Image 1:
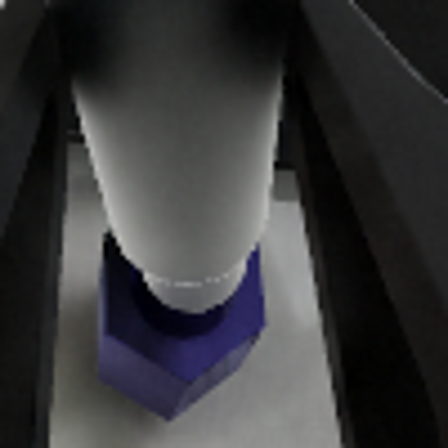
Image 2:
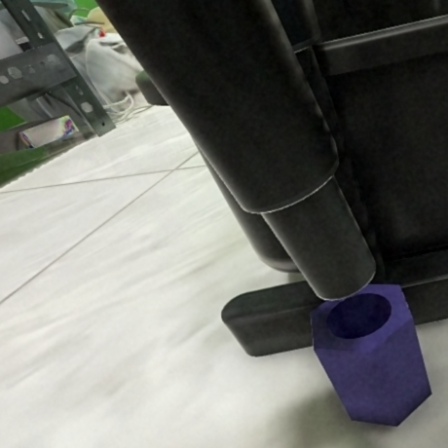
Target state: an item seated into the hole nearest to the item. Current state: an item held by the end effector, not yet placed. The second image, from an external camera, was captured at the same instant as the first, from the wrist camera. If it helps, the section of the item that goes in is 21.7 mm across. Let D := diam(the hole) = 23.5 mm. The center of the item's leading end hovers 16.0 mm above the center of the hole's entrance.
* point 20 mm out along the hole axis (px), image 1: [194, 248]

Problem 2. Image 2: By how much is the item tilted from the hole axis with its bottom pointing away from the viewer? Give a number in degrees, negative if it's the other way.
0.2
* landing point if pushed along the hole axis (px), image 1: [185, 278]
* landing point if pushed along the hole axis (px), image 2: [359, 314]
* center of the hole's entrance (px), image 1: [184, 278]
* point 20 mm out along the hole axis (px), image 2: [340, 267]
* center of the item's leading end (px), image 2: [345, 277]
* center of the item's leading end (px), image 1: [193, 255]
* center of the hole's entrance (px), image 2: [358, 314]
